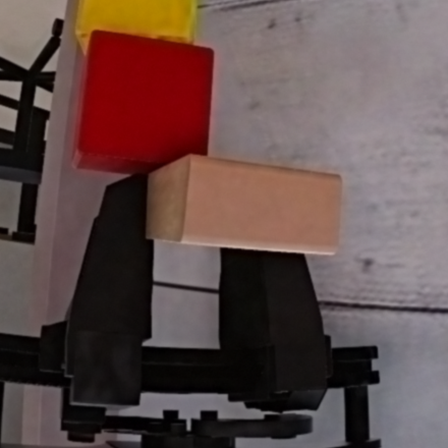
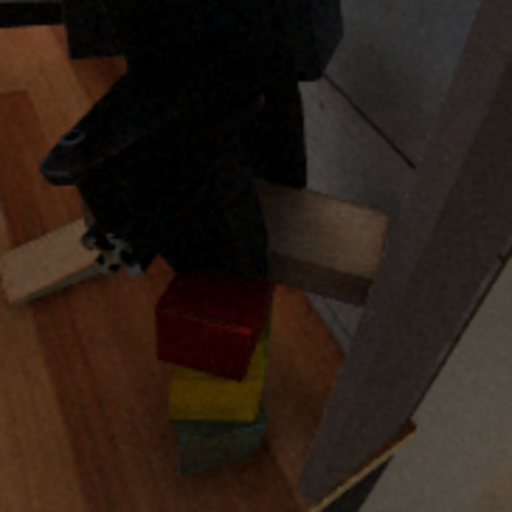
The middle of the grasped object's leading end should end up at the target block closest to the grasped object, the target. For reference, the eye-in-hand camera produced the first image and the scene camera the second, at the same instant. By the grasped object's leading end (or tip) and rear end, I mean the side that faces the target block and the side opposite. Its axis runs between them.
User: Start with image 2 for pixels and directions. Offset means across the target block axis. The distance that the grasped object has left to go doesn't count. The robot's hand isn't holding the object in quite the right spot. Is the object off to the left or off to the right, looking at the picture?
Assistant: It's off to the right.
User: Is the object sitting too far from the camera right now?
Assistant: Yes
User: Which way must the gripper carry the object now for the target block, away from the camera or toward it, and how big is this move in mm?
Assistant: Toward the camera, 16 mm.
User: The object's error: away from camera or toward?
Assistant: Away from the camera.
